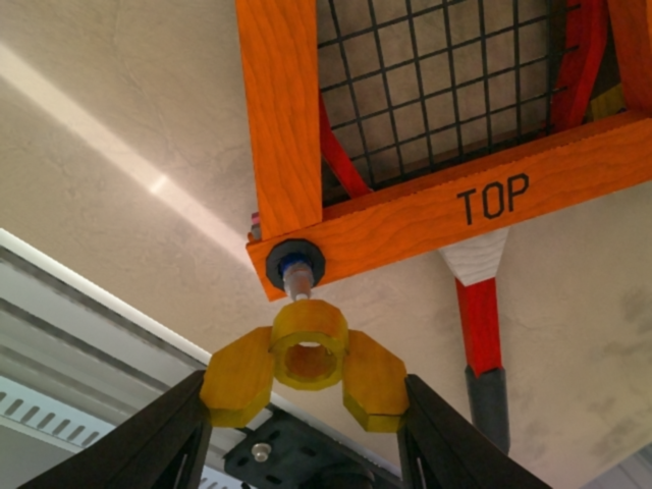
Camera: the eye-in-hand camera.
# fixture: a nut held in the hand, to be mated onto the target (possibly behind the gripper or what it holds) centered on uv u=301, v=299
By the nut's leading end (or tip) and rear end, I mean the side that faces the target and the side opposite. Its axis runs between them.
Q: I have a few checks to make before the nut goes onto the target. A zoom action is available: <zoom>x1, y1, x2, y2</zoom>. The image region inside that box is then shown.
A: <zoom>190, 240, 420, 470</zoom>
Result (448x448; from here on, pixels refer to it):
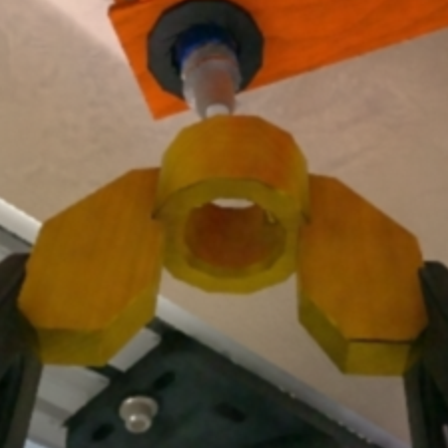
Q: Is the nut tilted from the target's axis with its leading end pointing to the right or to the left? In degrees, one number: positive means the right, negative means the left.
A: +9
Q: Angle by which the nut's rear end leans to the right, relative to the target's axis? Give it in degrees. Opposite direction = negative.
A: -9
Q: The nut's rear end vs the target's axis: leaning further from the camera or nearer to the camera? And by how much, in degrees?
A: 2° further
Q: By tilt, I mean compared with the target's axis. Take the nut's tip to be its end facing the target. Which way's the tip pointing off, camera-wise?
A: Toward the camera.
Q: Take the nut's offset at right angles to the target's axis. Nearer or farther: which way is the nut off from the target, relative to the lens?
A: Nearer
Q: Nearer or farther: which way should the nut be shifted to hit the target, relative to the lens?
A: Farther
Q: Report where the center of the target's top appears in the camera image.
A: [217, 114]
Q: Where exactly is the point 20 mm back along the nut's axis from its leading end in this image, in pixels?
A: [228, 276]
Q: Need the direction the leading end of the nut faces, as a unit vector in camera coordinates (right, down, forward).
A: [0.00, -0.48, 0.88]
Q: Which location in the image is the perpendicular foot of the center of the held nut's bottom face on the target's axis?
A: [233, 202]
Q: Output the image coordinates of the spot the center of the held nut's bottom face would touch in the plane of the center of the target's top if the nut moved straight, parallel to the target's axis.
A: [218, 86]
